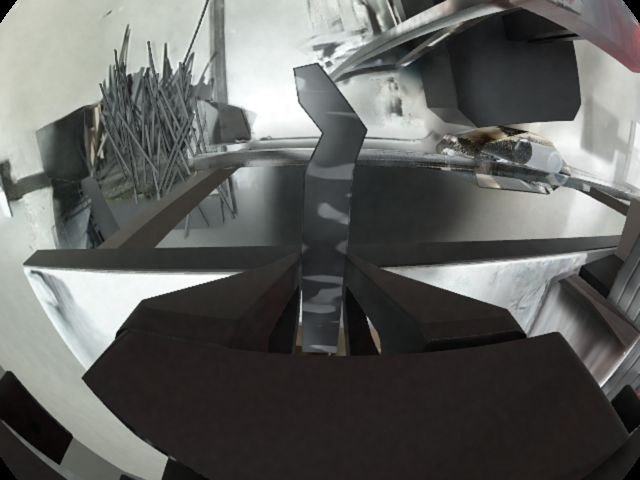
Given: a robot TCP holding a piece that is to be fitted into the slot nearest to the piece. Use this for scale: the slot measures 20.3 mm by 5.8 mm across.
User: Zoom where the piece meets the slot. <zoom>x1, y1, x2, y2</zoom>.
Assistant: <zoom>260, 220, 400, 360</zoom>
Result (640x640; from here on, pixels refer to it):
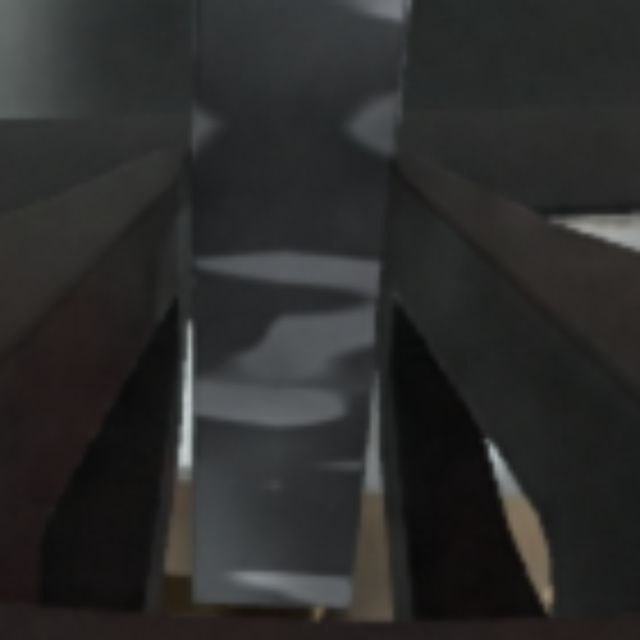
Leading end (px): (271, 597)
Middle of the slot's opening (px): (233, 596)
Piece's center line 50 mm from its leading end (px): (289, 236)
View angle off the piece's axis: 39 degrees
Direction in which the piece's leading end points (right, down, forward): [-0.03, 0.89, 0.45]

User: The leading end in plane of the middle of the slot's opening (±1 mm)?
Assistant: Yes
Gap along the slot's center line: 0.7 mm
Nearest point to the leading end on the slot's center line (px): (234, 592)
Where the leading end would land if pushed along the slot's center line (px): (270, 601)
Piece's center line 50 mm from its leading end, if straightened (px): (334, 238)

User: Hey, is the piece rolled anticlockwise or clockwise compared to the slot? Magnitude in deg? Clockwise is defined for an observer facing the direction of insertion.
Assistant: Clockwise, 3 degrees

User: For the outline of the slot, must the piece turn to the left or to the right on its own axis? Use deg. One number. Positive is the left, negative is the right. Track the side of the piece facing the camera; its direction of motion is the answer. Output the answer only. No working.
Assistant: -3

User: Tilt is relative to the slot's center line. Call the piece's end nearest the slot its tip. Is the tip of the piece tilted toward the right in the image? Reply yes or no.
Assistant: yes

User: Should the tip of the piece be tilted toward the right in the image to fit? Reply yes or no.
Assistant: no

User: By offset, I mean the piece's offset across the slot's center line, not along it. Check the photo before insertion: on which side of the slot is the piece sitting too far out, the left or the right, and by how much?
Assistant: The right, 4.2 mm

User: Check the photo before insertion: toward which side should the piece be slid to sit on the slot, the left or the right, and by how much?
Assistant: The left, 4.2 mm
